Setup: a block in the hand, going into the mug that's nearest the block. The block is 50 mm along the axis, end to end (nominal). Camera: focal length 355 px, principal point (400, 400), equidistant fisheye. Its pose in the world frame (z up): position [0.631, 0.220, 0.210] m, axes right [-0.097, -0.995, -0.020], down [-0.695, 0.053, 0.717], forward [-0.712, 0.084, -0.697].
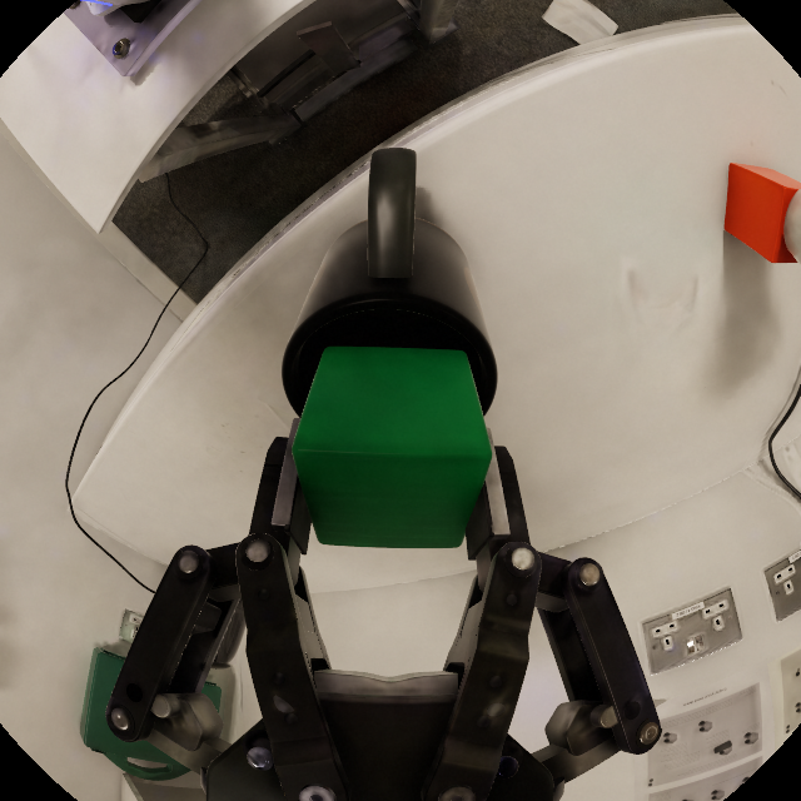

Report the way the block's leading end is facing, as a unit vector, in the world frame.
[-0.12, 0.03, -0.99]
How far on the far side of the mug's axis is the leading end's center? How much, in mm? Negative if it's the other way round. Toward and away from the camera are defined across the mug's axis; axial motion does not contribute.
-0.4
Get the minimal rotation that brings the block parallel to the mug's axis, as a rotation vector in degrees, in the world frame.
[-2, -7, 0]
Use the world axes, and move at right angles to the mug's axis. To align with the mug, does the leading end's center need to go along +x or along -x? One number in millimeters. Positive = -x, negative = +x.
0.0
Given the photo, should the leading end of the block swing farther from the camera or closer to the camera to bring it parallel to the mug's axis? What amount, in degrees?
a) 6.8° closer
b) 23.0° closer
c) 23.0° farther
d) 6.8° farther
a
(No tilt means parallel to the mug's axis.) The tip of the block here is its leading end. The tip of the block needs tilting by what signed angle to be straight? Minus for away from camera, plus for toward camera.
+6.8°
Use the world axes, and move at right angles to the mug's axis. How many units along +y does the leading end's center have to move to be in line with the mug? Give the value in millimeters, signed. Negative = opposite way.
2.3
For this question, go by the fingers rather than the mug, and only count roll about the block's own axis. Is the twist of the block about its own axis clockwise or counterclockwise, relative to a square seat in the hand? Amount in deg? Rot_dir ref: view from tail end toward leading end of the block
1.0° counterclockwise
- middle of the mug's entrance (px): (388, 395)
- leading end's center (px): (393, 401)
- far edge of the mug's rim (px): (385, 453)
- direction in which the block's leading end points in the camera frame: [0.00, -0.63, 0.78]
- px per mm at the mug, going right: 2.5
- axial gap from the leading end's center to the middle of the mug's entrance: 3.6 mm
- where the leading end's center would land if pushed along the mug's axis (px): (394, 394)
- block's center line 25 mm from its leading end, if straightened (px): (391, 454)
